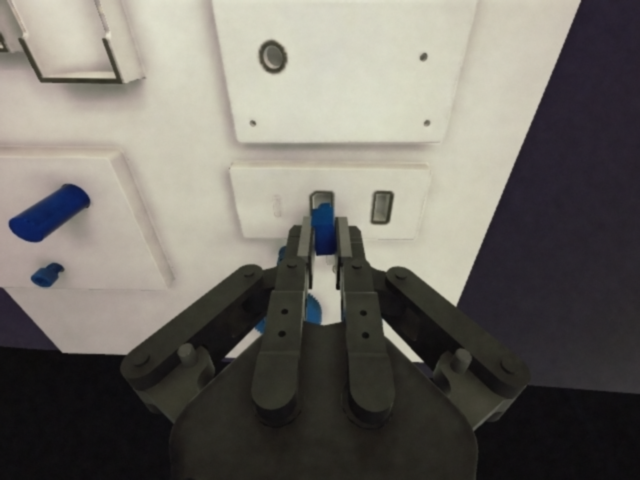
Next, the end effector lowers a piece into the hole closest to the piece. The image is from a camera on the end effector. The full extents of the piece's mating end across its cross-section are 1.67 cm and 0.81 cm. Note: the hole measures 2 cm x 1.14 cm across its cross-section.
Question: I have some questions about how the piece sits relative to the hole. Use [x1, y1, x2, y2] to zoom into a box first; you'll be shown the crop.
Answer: [270, 170, 370, 270]
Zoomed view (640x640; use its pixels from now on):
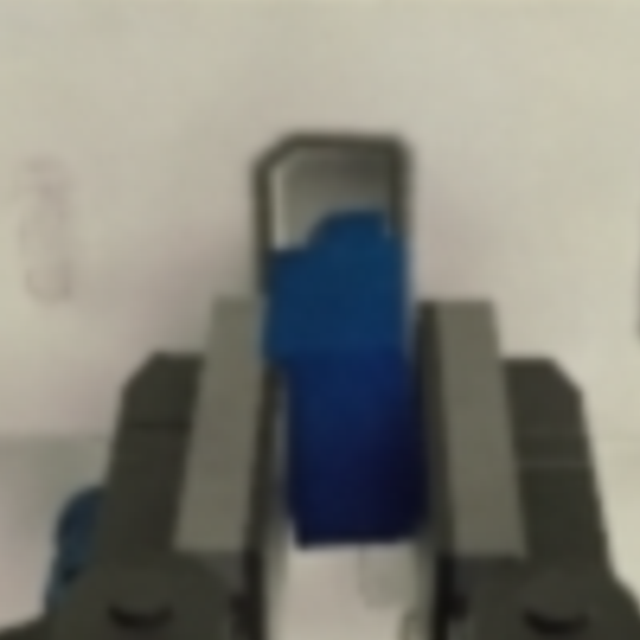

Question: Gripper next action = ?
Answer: Roll the piece 7 degrees clockwise, as seen from its rear end. Shift the piece 2 mm left and 2 mm towards the camera. Then guide it straight in.

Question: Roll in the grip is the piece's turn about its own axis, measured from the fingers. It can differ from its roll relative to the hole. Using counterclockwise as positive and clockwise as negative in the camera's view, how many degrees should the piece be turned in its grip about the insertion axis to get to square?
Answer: -7°

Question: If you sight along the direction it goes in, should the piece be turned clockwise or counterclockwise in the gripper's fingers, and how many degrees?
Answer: Clockwise, 7 degrees

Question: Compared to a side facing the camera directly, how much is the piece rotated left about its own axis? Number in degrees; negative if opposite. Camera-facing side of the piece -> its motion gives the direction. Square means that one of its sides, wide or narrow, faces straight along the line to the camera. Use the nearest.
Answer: 9
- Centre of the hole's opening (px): (331, 241)
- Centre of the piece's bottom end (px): (354, 287)
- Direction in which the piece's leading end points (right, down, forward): [0.04, -0.61, 0.79]
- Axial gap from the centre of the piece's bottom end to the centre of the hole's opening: 5 mm
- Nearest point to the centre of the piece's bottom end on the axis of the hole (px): (329, 267)
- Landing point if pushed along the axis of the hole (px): (355, 261)
